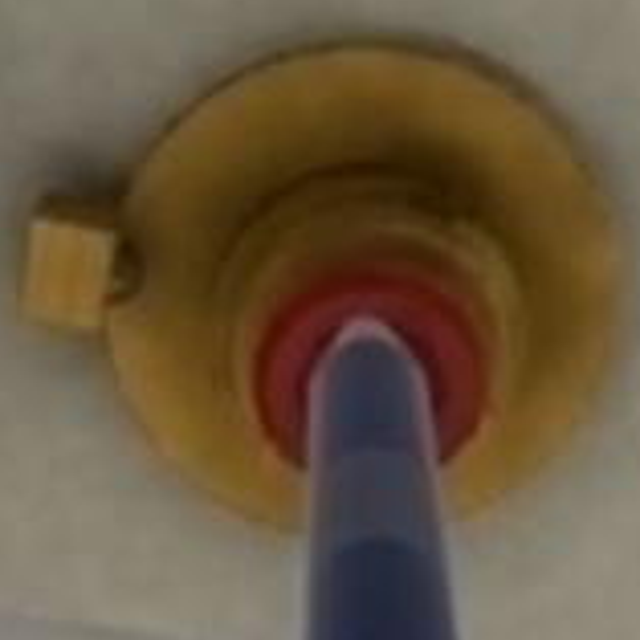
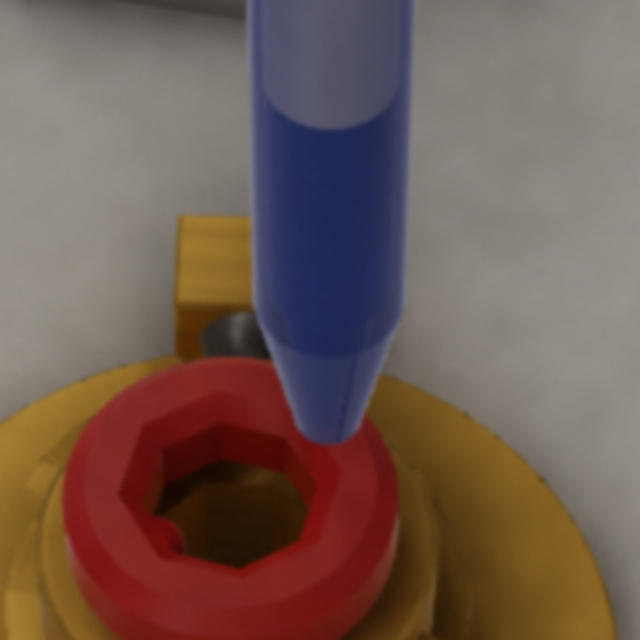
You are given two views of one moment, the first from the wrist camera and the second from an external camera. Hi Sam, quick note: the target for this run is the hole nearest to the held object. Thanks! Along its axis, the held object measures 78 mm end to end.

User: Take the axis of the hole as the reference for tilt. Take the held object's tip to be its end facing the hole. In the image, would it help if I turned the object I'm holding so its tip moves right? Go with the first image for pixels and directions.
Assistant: No
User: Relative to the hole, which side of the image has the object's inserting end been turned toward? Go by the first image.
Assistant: Right
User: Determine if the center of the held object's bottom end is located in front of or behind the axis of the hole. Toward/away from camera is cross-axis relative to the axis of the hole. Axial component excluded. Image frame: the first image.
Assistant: In front
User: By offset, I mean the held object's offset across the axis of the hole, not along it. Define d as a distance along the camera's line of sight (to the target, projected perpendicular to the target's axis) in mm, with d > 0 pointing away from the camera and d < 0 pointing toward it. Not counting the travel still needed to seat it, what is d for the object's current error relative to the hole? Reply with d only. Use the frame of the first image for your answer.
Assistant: -5.4
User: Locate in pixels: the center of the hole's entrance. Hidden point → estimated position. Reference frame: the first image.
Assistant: [370, 390]
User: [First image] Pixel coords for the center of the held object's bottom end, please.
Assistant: [365, 338]
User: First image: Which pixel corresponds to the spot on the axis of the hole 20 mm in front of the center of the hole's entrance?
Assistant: [385, 499]
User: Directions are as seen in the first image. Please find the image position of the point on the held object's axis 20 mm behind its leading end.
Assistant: [371, 445]
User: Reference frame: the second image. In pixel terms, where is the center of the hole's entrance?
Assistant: [229, 483]
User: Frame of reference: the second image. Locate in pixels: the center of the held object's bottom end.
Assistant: [328, 420]
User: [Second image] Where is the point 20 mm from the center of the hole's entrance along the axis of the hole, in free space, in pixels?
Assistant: [224, 262]
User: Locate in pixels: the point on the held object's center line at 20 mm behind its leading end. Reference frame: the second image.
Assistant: [330, 182]
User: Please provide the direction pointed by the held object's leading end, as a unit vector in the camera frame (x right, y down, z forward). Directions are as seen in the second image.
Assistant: [0.00, 0.56, 0.83]
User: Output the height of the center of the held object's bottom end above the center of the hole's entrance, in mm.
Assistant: 3.8
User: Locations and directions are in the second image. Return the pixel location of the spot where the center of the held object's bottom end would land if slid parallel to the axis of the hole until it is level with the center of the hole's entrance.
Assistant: [327, 459]
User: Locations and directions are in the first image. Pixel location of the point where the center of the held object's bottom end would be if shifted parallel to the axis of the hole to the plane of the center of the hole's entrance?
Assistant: [363, 322]
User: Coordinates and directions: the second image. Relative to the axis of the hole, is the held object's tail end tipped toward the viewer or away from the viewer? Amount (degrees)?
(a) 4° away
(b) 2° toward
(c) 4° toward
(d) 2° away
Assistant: d
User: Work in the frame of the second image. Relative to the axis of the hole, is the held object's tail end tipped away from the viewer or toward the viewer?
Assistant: Away
